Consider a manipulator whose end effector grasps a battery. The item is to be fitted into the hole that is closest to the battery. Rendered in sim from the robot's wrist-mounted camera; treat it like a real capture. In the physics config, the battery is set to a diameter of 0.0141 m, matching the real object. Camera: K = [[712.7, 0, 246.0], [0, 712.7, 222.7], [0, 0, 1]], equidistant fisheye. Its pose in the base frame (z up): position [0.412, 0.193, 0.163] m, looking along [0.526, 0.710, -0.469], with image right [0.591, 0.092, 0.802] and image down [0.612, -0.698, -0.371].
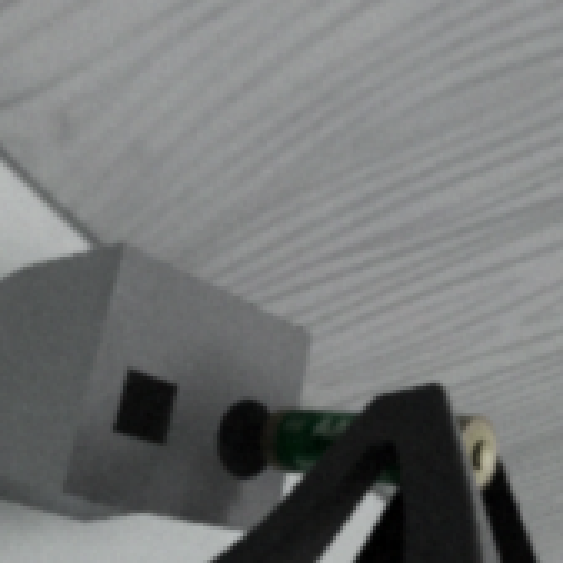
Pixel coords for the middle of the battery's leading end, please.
(282, 439)
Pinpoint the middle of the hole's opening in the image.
(247, 439)
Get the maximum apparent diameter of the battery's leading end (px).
64
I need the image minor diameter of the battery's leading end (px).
46
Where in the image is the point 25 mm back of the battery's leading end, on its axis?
(372, 447)
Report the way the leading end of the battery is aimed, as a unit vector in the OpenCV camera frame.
[-0.66, 0.14, 0.74]
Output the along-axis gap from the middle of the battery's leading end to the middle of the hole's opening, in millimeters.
4.7
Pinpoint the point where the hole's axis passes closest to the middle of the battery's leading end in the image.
(263, 440)
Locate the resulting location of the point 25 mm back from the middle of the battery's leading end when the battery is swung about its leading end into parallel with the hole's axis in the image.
(375, 444)
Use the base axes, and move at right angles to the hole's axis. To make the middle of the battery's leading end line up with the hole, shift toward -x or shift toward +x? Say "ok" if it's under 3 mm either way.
-x
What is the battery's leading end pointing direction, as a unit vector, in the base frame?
[0.08, 0.36, -0.93]
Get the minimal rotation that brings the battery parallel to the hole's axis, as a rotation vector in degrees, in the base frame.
[-2, 1, 0]
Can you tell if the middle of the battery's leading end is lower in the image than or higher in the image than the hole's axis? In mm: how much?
0.6 mm higher
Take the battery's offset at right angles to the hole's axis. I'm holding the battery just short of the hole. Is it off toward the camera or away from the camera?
It's off away from the camera.
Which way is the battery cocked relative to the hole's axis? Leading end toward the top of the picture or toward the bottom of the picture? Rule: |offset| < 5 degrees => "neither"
neither
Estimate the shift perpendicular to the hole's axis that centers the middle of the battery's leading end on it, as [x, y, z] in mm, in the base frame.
[-5.0, -2.4, -1.2]
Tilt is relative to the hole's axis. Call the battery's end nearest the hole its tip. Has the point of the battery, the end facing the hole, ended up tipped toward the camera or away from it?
Away from it
